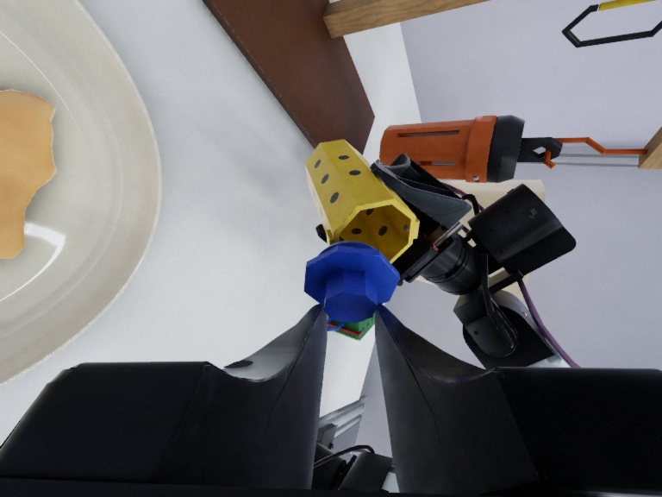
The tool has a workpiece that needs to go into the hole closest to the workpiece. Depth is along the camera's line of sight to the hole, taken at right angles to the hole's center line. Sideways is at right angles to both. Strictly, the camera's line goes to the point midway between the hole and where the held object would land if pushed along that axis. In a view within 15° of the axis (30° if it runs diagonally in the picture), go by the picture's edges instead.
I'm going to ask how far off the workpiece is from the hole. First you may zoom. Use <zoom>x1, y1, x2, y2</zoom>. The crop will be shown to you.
<zoom>230, 140, 440, 350</zoom>
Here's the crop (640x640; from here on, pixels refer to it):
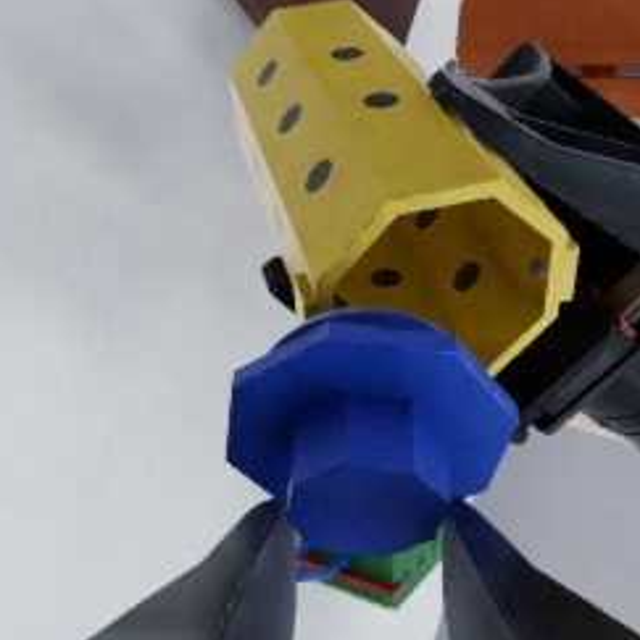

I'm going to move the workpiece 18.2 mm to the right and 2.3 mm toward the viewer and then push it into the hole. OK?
No. Swing the workpiece's rear end 16° to the right, pivoting on its leading end. Then make that move, and push it straight in.
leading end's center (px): x=366, y=376
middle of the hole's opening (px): x=443, y=302
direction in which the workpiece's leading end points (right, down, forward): [0.05, -0.69, 0.72]
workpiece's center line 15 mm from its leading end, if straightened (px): x=391, y=435
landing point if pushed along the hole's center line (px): x=357, y=355
